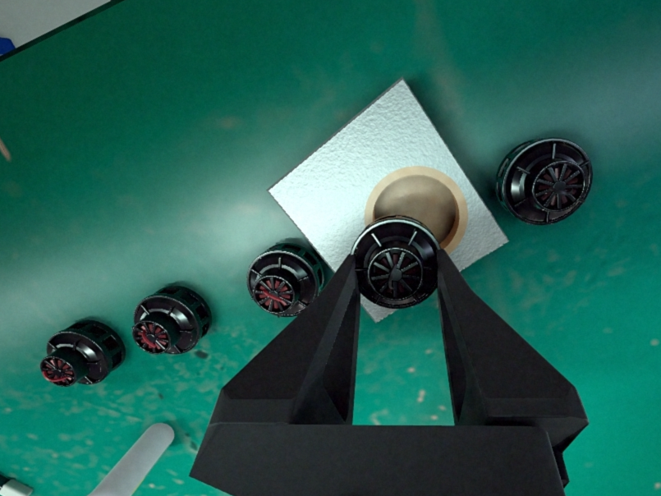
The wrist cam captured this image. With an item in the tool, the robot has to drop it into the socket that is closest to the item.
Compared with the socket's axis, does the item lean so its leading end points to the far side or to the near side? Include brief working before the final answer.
Leading end at x=396, y=256
30 mm back along its center line: x=395, y=278
If it were straight, that would be at x=395, y=284
The difference has a component of 5.5 px to the near side
At about 2.51 px/mm, that's 5.5 / 2.51 = 2.2 mm
Its tail end leans asin(2.2 / 30) = 4° that way, so its leading end points to the far side
Answer: Far side
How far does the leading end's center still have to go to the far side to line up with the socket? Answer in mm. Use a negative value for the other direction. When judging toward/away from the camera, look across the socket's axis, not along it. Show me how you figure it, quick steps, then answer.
Leading end at x=396, y=256, socket at x=415, y=219
Gap along the axis ≈ 6.1 mm
Pushed straight in, it lands at x=396, y=252
Its miss has a component of 32.2 px to the far side
Scale that way ≈ 2.08 px/mm
Offset = 32.2 / 2.08 = 15.5 mm
Answer: -15.5
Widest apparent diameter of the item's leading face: 85 px
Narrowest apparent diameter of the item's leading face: 81 px
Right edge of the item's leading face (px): x=439, y=254
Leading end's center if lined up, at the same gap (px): x=416, y=222
